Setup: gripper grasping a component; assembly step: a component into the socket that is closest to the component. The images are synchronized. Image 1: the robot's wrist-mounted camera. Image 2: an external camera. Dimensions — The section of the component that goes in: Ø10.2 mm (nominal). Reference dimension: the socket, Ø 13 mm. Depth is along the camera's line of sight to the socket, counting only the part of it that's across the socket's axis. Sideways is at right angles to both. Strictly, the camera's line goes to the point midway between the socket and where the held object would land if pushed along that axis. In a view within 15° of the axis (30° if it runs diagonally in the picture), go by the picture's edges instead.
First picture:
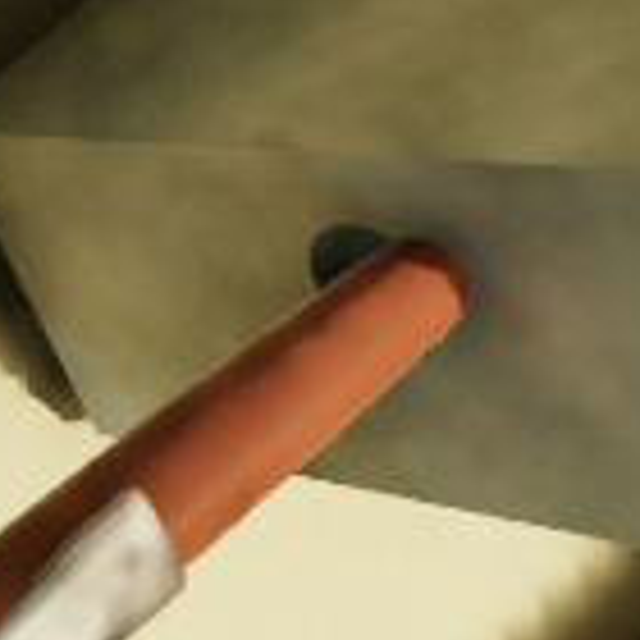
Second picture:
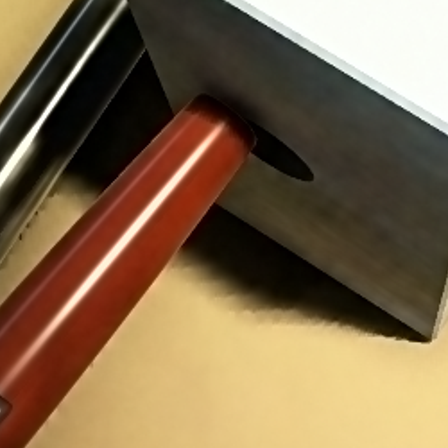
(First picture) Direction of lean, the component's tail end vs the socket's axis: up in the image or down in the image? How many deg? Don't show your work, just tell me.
Up, 4°

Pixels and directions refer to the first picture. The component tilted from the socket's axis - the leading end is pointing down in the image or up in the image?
Down

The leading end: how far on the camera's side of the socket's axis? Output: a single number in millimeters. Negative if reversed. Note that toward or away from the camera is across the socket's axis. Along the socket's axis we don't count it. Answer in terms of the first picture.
7

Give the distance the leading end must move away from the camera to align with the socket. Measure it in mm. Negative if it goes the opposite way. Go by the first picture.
7
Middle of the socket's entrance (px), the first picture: [377, 290]
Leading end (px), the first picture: [431, 275]
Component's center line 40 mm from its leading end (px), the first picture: [63, 574]
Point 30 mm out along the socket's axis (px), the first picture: [131, 527]
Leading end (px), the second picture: [230, 115]
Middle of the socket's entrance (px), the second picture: [263, 145]
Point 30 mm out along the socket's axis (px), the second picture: [91, 386]
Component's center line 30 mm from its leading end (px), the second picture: [30, 354]
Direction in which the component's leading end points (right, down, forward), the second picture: [0.60, -0.76, 0.27]
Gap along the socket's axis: 1 mm
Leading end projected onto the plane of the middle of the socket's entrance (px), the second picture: [234, 109]
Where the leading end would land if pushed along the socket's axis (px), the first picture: [437, 269]
